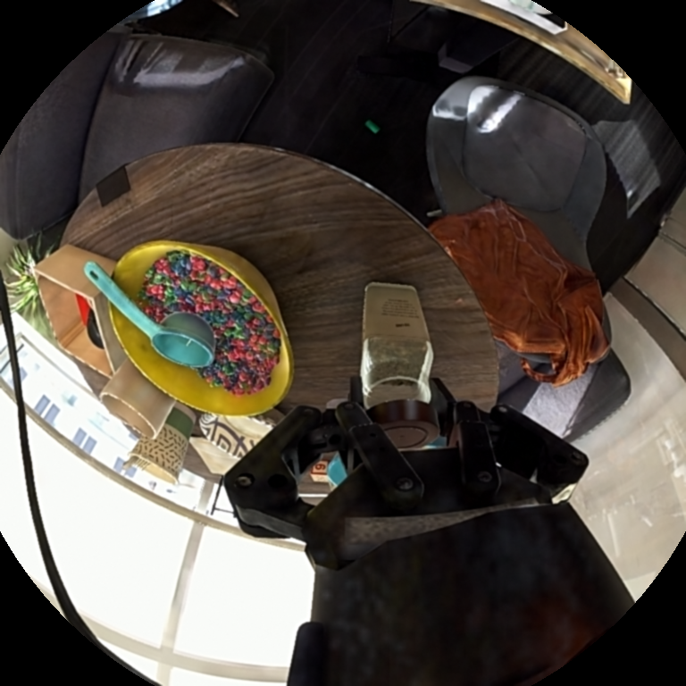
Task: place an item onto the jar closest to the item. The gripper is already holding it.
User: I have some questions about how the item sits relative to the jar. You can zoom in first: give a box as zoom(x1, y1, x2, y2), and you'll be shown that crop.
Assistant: zoom(340, 340, 470, 470)
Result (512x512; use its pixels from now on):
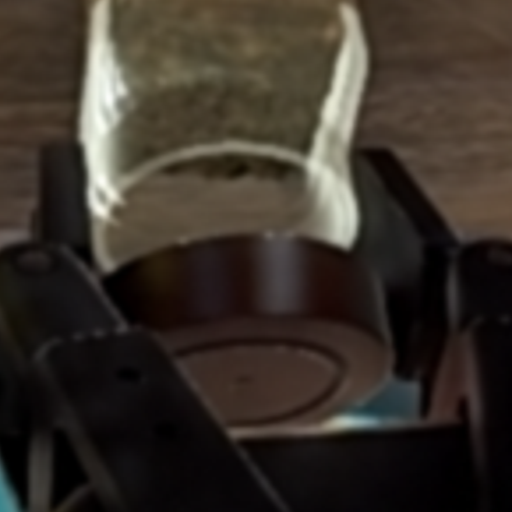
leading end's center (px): [231, 312]
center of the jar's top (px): [224, 234]
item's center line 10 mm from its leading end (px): [236, 373]
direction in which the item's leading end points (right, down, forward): [0.04, -0.71, 0.70]
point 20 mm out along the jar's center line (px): [231, 352]
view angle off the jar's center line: 51.6°
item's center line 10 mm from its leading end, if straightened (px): [234, 370]
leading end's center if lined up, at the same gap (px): [227, 271]
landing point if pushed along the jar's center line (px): [229, 276]

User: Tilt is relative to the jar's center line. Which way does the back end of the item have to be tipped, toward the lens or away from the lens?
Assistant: Toward the lens

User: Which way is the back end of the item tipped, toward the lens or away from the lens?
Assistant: Away from the lens

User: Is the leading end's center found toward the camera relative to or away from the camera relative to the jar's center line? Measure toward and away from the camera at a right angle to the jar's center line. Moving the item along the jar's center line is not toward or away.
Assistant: away

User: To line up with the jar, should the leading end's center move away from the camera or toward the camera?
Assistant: toward

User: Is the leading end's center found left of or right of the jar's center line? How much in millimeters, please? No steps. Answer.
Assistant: right, 0.3 mm

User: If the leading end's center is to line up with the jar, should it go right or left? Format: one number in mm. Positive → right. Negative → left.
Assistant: -0.3

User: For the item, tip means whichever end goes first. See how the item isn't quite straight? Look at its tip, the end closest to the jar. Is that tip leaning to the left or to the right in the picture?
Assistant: Left

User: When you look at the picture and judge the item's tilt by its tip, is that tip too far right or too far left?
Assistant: The tip is too far left.
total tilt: 6.7°
